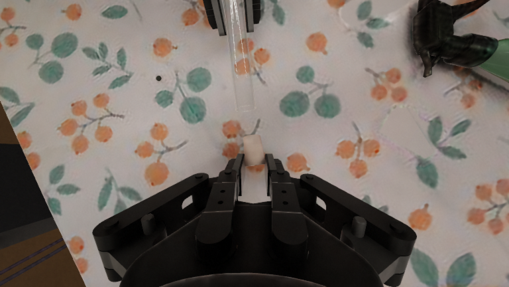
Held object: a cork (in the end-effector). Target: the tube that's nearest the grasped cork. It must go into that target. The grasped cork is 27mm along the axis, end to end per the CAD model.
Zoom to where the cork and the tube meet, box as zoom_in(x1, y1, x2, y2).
zoom_in(200, 80, 310, 190)
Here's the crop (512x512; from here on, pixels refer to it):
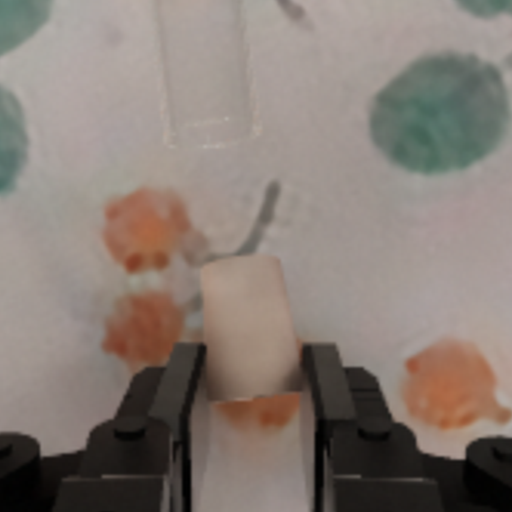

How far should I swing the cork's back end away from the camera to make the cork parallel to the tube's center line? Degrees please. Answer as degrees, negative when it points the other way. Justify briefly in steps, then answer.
If it were straight, the cork would be seen about 84° from end-on
It's seen about 79° from end-on
Its back end leans 84 - 79 = 5° nearer to the camera, so its leading end points further from the camera
Answer: 5
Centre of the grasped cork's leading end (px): x=240, y=262
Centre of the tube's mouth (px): x=212, y=137
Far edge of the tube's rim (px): x=214, y=147
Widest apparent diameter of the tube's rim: 85 px
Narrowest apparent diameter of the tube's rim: 23 px
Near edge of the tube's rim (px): x=211, y=125
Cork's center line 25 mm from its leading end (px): x=255, y=387
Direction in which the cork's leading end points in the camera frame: [-0.12, -0.98, 0.14]
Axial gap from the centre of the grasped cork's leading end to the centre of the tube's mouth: 25.8 mm
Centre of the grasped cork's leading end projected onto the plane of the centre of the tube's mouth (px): x=225, y=136
